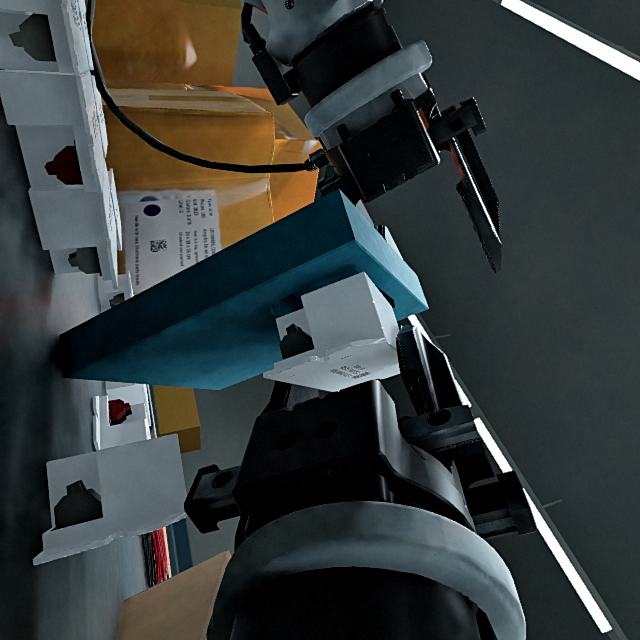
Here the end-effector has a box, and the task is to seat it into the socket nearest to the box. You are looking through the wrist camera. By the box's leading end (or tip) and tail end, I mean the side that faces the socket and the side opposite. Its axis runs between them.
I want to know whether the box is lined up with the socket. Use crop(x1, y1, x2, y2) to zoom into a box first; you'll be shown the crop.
crop(160, 220, 420, 480)
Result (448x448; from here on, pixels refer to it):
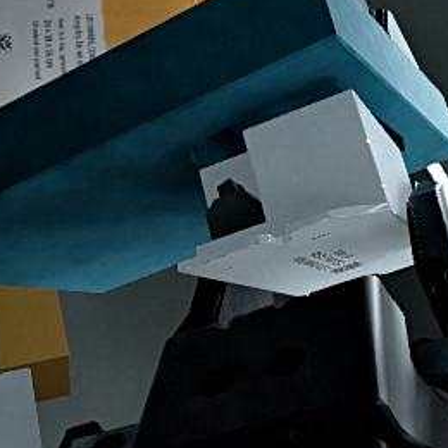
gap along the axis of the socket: 3.8 mm
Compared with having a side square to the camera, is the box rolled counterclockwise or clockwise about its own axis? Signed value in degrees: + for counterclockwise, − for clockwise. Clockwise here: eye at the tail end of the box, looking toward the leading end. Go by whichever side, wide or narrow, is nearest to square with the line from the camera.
13
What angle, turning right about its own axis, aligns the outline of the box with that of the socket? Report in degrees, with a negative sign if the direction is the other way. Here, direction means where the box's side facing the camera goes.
-6
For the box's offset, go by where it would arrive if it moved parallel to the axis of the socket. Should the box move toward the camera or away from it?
away
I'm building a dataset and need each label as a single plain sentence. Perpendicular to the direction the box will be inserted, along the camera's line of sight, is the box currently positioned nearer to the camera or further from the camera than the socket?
It is positioned nearer to the camera.
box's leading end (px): [305, 158]
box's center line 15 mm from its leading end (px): [323, 217]
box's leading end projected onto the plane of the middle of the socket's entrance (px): [301, 143]
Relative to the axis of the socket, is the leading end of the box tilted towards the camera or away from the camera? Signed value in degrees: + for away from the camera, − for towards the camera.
-1
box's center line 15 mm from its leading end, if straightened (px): [322, 217]
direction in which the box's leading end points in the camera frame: [-0.26, -0.92, 0.30]
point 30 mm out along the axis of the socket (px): [339, 267]
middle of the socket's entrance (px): [305, 151]
